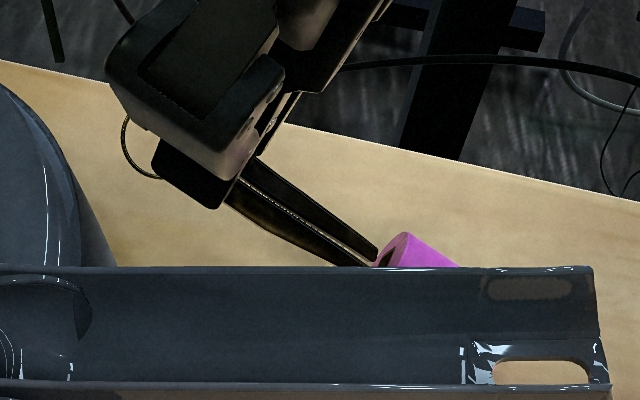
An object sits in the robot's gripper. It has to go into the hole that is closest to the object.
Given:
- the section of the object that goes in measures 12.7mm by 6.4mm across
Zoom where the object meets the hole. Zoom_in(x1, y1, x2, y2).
zoom_in(250, 140, 440, 330)
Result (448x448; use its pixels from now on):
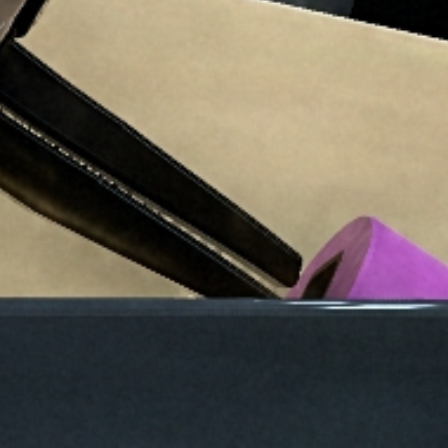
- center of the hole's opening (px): [304, 314]
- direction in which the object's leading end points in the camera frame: [0.82, 0.55, 0.16]
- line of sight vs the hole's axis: 76.8°
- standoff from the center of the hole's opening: 2.1 mm
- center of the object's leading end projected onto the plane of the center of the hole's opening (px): [301, 310]
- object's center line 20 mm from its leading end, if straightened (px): [149, 211]
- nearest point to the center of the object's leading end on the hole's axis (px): [289, 305]
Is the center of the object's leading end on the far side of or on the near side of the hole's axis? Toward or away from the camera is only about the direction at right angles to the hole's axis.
far side
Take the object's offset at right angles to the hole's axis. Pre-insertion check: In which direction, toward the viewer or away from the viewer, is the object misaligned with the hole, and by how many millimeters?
Away from the viewer, 2.3 mm
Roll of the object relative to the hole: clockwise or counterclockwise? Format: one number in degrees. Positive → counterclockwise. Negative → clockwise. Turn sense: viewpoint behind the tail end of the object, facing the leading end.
-21.8
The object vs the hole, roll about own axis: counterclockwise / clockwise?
clockwise
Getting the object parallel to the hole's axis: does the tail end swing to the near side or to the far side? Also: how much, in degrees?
0.6° to the far side
